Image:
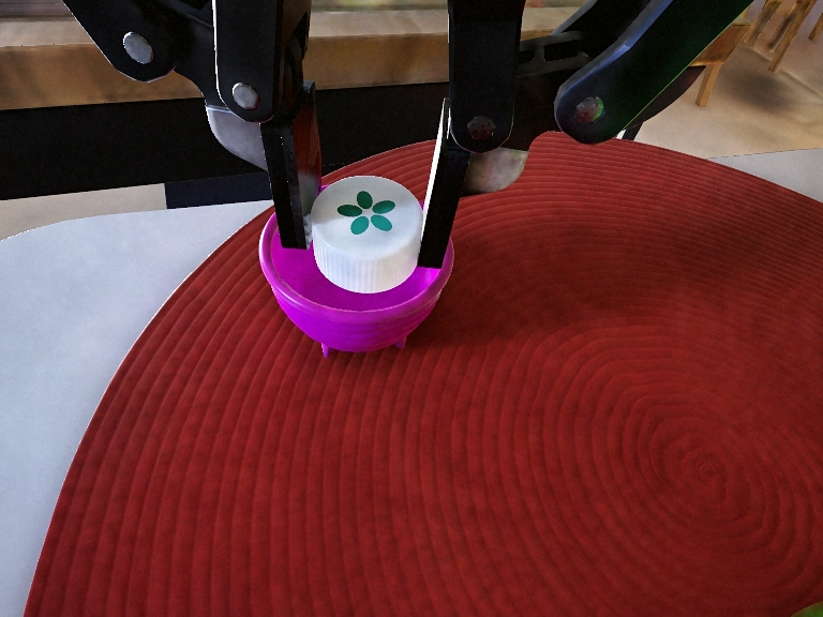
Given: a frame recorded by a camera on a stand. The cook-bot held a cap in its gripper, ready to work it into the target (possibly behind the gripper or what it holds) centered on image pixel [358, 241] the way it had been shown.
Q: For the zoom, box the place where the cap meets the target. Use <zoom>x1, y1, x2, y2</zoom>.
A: <zoom>190, 120, 550, 480</zoom>
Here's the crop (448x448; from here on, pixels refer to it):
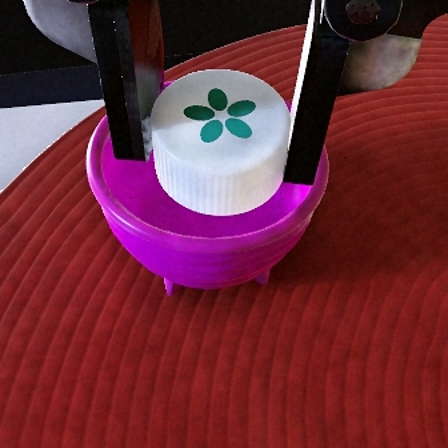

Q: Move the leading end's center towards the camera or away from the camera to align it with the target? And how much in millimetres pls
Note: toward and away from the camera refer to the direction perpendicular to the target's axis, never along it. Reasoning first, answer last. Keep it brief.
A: Leading end at (220, 164), target at (210, 150)
Gap along the axis ≈ 4.9 mm
Pushed straight in, it lands at (220, 179)
Its miss has a component of 28.0 px towards the camera
Scale that way ≈ 2.94 px/mm
Offset = 28.0 / 2.94 = 9.5 mm
Final answer: Away, 9.5 mm

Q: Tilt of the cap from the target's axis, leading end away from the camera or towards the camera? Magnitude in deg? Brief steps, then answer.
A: If it were straight, the cap would be seen about 45° from end-on
It's seen about 39° from end-on
Its upper end leans 45 - 39 = 6° towards the camera, so its leading end points away from the camera
Final answer: Away, 6°

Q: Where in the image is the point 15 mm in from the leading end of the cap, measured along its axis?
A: (221, 119)

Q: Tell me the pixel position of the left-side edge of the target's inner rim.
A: (98, 146)

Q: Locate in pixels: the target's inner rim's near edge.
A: (207, 236)

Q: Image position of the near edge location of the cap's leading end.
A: (219, 218)

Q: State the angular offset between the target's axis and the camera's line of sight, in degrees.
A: 46°

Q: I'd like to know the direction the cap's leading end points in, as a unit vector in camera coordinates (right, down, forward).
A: [-0.09, 0.53, 0.84]

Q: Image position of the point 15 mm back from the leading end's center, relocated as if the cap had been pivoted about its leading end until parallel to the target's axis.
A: (222, 113)
